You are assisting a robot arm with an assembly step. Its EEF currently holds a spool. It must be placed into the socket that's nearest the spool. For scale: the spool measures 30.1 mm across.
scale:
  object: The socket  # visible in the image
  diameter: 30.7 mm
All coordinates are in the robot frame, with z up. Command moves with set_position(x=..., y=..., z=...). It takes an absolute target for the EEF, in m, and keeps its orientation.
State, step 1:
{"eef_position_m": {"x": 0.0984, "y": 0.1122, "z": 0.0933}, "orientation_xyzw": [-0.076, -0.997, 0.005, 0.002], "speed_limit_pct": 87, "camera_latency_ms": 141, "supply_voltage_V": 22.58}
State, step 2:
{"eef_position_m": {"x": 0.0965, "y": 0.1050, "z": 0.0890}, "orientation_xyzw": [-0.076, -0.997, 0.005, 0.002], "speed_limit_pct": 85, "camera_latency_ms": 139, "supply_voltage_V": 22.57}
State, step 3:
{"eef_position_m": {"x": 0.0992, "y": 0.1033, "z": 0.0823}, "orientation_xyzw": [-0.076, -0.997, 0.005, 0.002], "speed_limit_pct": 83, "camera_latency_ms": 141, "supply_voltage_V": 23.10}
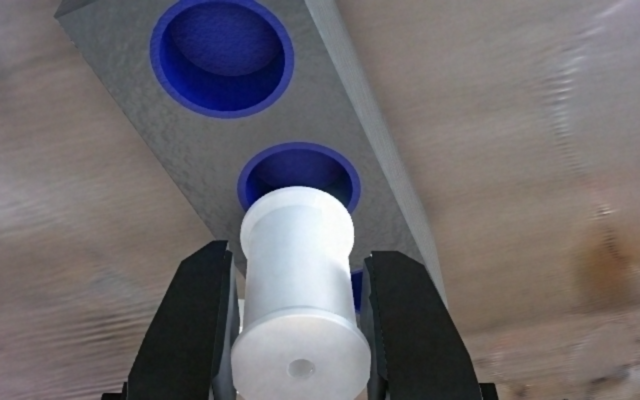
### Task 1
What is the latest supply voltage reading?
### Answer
23.10 V

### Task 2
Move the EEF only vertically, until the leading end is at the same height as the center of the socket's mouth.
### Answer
set_position(x=0.0992, y=0.1033, z=0.0644)

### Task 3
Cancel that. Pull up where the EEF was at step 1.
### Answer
{"x": 0.0984, "y": 0.1122, "z": 0.0933}
